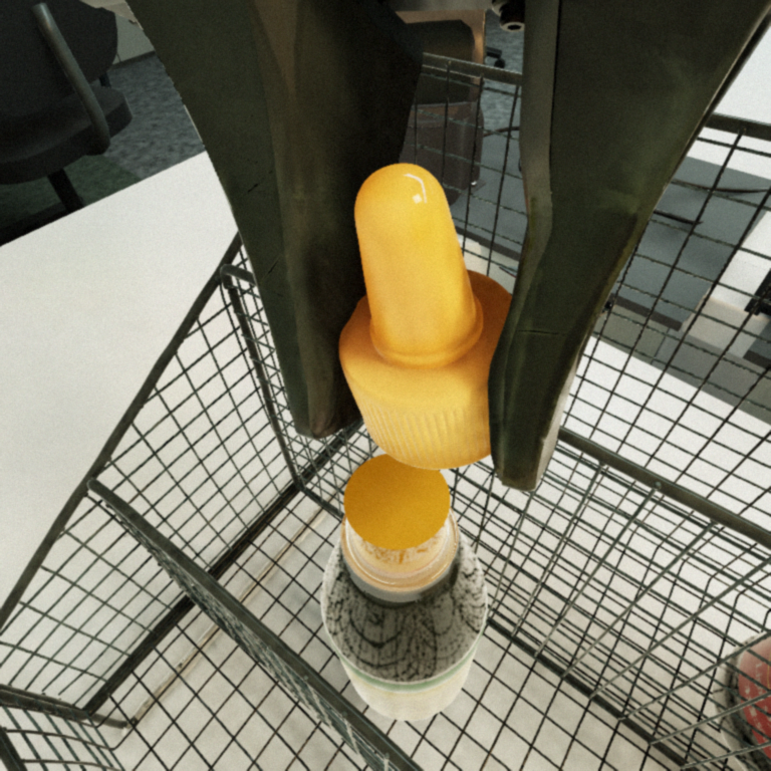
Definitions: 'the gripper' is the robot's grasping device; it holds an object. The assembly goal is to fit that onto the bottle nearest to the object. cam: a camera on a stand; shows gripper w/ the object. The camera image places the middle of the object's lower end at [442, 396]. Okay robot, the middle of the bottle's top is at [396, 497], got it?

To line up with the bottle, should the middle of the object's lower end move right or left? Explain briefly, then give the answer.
Lower end at [442, 396], bottle at [396, 497]
Gap along the axis ≈ 34.1 mm
Pushed straight on, it lands at [437, 485]
Its miss has a component of 40.9 px right
Scale that way ≈ 4.21 px/mm
Offset = 40.9 / 4.21 = 9.7 mm
=> Left

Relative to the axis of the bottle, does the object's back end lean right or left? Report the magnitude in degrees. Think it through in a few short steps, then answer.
Lower end at [442, 396]
30 mm back along its center line: [415, 277]
If it were straight, that would be at [449, 267]
The difference has a component of 34.2 px left
At about 7.01 px/mm, that's 34.2 / 7.01 = 4.9 mm
Its back end leans asin(4.9 / 30) = 9° that way, so its lower end points right
=> Left, 9°

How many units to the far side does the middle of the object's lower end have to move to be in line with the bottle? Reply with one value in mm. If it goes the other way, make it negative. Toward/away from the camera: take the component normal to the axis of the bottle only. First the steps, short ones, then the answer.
Lower end at [442, 396], bottle at [396, 497]
Gap along the axis ≈ 34.1 mm
Pushed straight on, it lands at [437, 485]
Its miss has a component of 12.6 px to the far side
Scale that way ≈ 3.79 px/mm
Offset = 12.6 / 3.79 = 3.3 mm
=> -3.3

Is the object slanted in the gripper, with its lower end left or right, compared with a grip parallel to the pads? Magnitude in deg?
Left, 1°

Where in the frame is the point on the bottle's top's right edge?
[450, 497]

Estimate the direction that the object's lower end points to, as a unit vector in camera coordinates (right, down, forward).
[0.21, 0.58, 0.78]

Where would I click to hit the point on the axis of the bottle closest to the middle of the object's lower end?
[390, 411]
